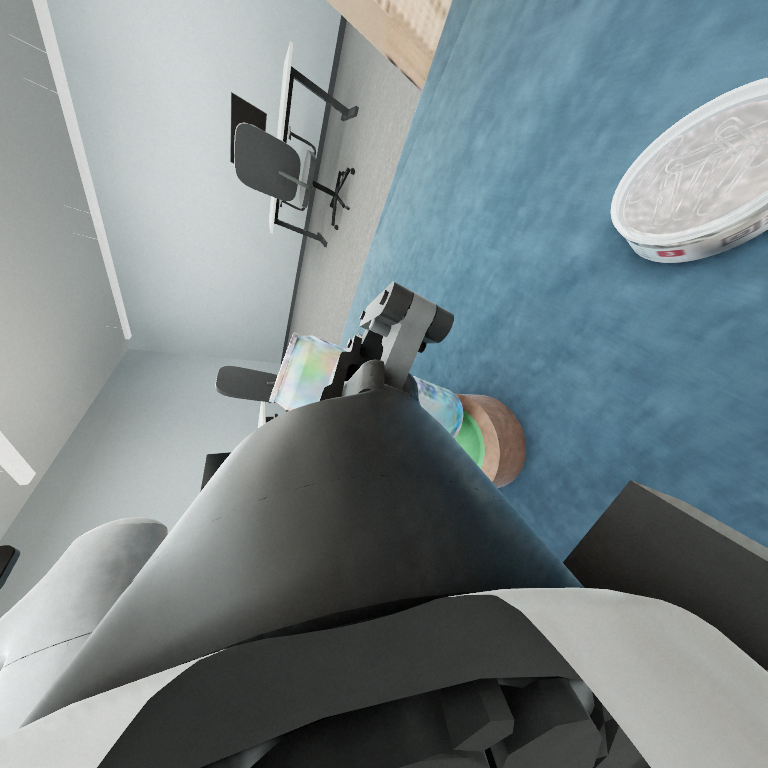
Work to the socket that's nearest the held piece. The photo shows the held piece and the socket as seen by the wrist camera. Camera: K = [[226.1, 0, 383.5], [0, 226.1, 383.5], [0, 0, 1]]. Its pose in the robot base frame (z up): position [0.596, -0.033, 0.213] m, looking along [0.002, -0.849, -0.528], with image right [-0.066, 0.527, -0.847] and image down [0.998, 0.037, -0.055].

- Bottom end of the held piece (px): (443, 418)
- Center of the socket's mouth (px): (451, 442)
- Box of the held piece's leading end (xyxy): [425, 393, 463, 446]
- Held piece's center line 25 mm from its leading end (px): (422, 412)
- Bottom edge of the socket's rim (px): (456, 476)
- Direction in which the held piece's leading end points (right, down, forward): [0.86, 0.31, 0.40]
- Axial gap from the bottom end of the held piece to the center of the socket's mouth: 8.3 mm
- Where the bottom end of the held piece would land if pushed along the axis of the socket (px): (449, 418)
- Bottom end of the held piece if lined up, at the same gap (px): (445, 443)
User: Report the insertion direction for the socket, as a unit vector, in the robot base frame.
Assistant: [0.00, 0.00, -1.00]
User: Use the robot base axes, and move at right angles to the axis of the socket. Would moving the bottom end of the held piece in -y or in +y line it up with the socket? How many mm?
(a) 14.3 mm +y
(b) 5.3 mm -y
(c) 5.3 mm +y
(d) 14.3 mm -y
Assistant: c
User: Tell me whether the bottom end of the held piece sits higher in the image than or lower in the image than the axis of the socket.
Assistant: Higher
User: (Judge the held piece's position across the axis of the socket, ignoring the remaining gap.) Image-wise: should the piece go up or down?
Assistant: Down
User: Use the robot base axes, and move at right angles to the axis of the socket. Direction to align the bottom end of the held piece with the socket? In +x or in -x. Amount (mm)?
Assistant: 22.2 mm +x
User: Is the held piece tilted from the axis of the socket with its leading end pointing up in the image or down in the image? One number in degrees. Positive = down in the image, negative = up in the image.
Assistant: 16
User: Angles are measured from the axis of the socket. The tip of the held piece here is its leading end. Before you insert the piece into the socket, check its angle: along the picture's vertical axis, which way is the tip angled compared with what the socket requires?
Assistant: Down
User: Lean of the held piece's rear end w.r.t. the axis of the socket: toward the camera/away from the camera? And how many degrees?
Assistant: 3° away
